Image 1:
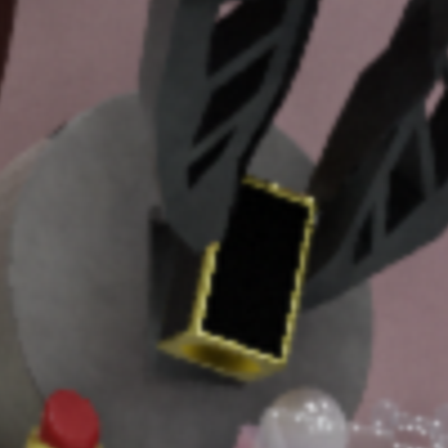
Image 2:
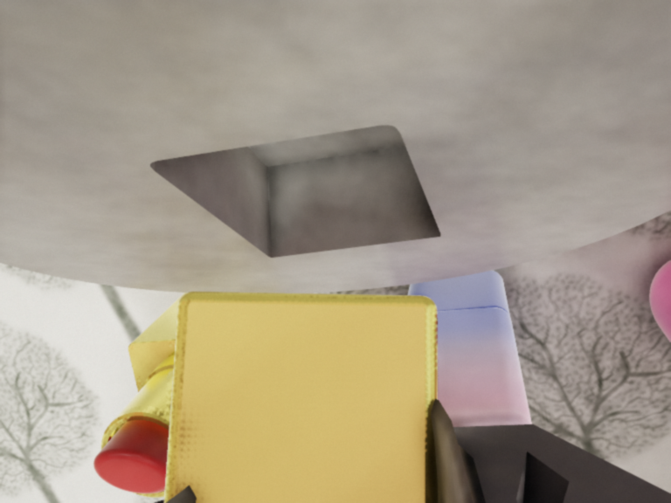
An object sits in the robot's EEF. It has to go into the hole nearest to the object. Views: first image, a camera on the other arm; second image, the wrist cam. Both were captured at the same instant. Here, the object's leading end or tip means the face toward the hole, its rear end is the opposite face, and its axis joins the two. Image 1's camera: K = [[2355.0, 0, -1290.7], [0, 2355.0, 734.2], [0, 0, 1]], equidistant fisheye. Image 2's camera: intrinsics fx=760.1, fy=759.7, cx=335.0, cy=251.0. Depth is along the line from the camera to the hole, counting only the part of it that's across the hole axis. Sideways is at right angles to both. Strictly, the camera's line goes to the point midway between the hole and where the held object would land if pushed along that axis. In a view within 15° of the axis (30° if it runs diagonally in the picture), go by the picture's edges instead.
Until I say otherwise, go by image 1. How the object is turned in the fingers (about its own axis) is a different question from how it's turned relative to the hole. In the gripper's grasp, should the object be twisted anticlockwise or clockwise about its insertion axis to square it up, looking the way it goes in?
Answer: Clockwise

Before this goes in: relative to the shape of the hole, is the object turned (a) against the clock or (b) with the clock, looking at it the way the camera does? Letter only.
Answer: b

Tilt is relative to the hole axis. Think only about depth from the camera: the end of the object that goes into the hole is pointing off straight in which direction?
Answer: Away from the camera

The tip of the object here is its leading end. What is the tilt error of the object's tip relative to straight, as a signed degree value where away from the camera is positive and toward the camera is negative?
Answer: +6°

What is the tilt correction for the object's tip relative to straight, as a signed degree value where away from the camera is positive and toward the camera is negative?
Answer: -6°
